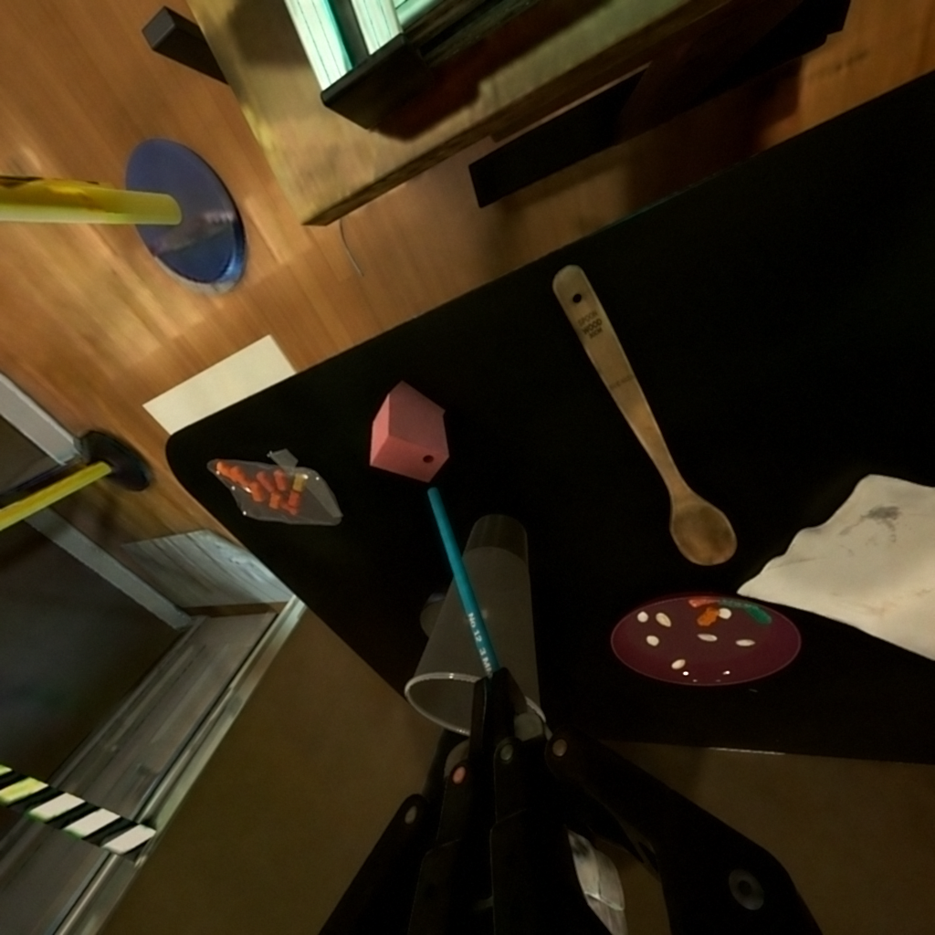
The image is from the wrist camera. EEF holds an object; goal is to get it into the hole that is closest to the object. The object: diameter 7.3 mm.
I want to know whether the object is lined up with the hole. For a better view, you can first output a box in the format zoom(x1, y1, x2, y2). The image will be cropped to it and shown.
zoom(380, 430, 480, 530)
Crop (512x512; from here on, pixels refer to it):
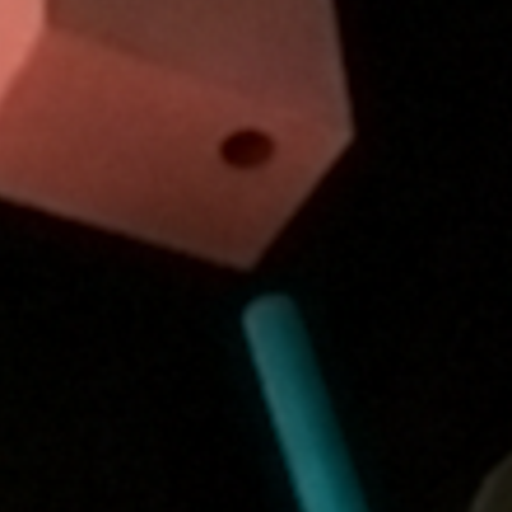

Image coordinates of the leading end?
[269, 310]

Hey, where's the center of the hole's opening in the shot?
[247, 149]

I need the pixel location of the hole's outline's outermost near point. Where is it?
[245, 128]

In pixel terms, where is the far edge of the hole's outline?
[249, 170]

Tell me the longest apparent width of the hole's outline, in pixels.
59

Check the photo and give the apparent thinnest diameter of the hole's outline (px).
42

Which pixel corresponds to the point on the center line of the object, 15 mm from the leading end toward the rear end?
[298, 396]

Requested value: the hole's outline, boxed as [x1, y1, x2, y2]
[218, 128, 276, 170]

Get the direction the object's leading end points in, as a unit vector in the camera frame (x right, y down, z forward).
[-0.32, -0.71, 0.63]

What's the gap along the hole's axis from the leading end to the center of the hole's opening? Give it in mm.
30.0 mm

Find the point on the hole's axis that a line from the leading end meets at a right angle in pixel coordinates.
[262, 304]

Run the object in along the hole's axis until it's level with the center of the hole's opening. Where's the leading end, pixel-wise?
[254, 155]

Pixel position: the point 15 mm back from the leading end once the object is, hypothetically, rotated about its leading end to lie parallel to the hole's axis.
[278, 398]

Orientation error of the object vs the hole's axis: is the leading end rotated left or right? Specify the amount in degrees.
10 degrees left

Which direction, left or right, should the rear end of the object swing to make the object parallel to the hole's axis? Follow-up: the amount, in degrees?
10 degrees left

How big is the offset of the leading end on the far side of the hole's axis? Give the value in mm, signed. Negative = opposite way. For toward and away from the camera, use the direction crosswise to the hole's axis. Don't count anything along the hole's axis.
1.4
